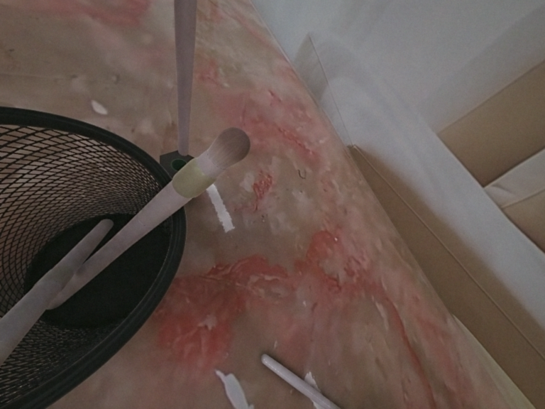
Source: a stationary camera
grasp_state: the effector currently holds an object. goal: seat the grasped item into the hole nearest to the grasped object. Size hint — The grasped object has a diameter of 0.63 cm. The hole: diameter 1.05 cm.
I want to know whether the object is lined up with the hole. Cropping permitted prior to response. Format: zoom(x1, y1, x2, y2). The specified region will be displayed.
zoom(130, 90, 230, 190)
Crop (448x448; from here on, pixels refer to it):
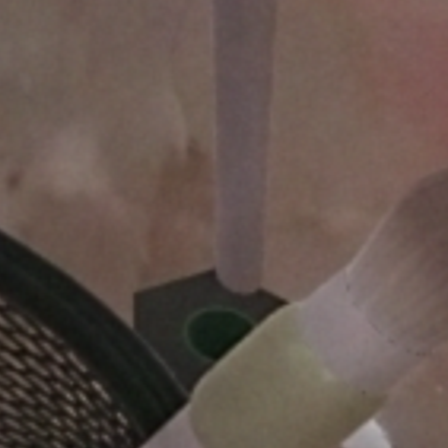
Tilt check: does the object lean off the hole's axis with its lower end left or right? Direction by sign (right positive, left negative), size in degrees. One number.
0
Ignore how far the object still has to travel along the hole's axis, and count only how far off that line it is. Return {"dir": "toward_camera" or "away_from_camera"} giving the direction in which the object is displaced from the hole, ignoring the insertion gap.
{"dir": "toward_camera"}
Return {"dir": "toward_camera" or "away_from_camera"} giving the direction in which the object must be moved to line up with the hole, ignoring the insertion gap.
{"dir": "away_from_camera"}
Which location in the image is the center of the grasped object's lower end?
(240, 284)
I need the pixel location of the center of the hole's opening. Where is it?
(223, 335)
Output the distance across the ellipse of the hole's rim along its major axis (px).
71 px
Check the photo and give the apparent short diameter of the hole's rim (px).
51 px
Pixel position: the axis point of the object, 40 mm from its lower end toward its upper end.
(244, 45)
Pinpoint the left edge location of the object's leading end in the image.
(219, 281)
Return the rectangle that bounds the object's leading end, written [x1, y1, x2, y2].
[219, 269, 260, 299]
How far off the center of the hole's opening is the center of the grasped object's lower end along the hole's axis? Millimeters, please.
19 mm
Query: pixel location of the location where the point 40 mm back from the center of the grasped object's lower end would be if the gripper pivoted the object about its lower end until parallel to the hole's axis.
(247, 45)
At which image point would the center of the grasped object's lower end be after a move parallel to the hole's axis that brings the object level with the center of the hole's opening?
(238, 354)
